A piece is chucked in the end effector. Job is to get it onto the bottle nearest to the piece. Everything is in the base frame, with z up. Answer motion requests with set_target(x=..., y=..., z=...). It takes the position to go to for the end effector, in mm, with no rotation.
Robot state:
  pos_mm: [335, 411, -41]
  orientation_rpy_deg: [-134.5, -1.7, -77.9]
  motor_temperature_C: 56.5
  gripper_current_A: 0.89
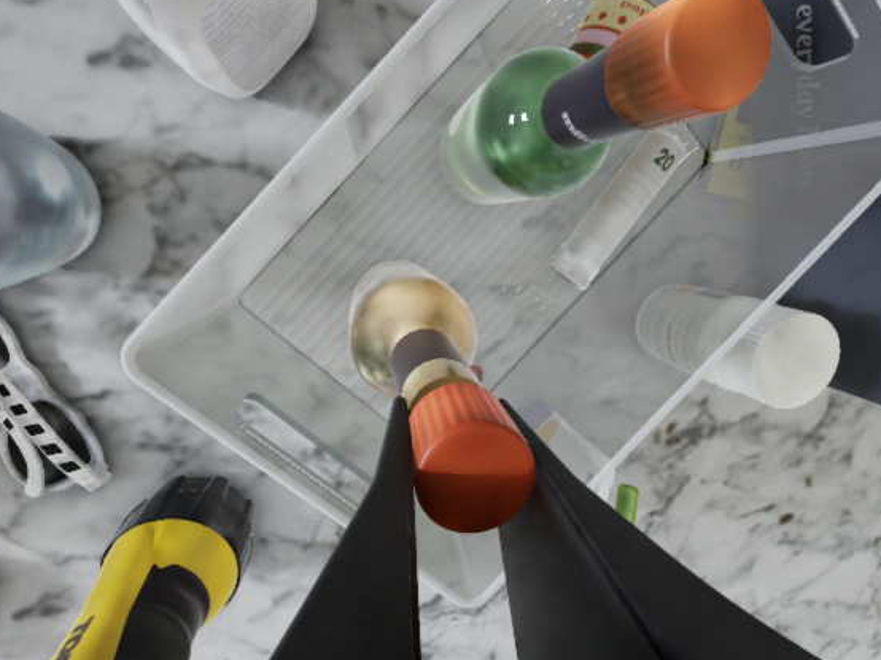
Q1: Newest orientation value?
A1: [-134.5, -1.7, -77.9]
